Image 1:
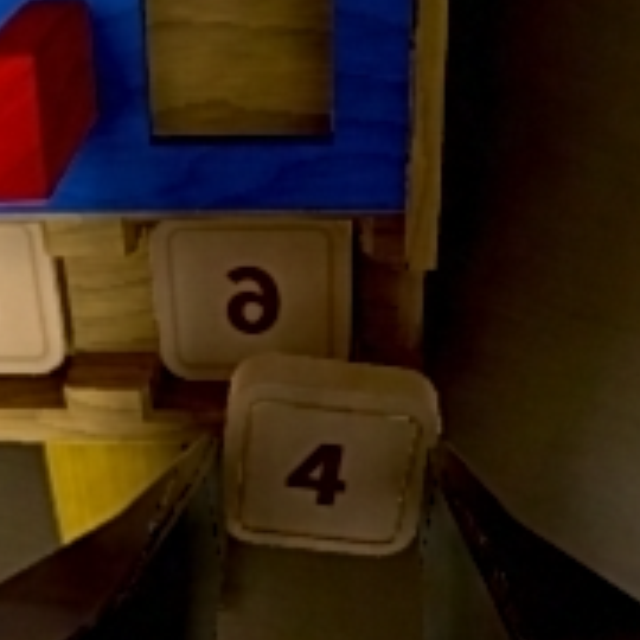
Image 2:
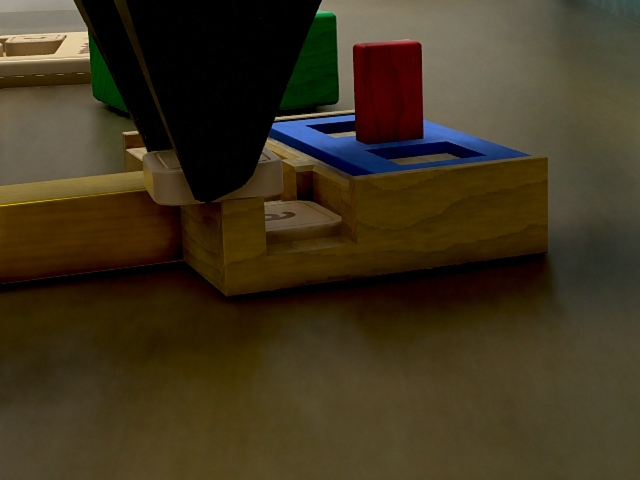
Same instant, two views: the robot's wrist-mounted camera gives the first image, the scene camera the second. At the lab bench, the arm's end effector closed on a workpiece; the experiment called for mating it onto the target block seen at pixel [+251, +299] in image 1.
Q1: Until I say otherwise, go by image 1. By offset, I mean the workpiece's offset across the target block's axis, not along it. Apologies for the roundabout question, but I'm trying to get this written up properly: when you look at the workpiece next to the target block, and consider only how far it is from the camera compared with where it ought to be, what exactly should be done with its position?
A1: Move it closer to the camera

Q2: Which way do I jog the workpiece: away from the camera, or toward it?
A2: toward

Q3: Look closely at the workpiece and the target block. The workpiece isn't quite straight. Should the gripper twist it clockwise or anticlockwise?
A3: anticlockwise

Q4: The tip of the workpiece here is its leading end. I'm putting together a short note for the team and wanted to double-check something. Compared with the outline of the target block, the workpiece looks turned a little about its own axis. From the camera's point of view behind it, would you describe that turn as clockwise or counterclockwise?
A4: Clockwise

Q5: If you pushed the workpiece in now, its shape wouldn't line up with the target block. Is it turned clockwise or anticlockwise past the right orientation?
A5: It's turned clockwise past it.

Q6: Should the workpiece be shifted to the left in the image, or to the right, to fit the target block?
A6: It should be shifted to the left.

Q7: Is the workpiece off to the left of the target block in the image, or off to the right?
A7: It's off to the right.

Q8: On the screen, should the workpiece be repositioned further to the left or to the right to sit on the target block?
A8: It should be repositioned further to the left.
